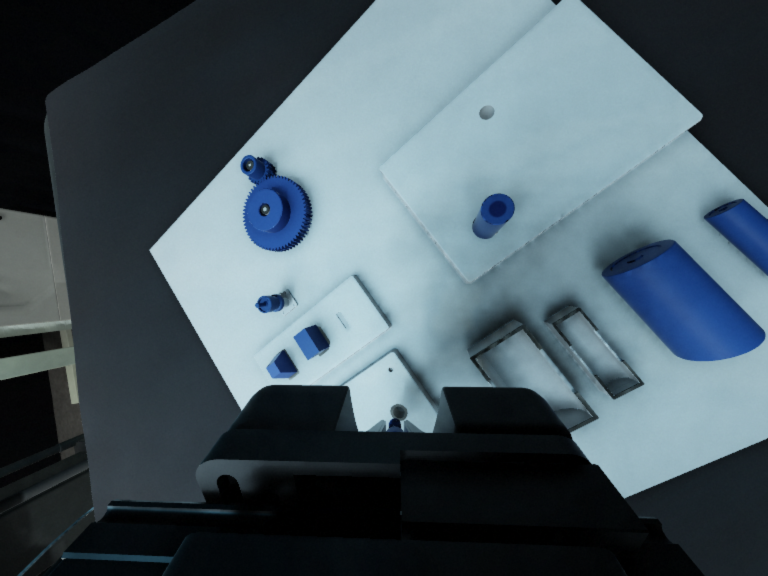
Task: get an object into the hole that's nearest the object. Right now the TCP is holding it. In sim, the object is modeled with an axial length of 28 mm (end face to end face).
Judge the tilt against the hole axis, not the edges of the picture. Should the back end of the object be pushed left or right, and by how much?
Left, 7°
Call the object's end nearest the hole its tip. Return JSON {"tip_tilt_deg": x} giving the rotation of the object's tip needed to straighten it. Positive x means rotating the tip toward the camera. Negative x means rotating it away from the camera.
{"tip_tilt_deg": 14}
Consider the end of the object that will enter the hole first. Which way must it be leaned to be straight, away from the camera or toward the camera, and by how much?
Toward the camera, 14°
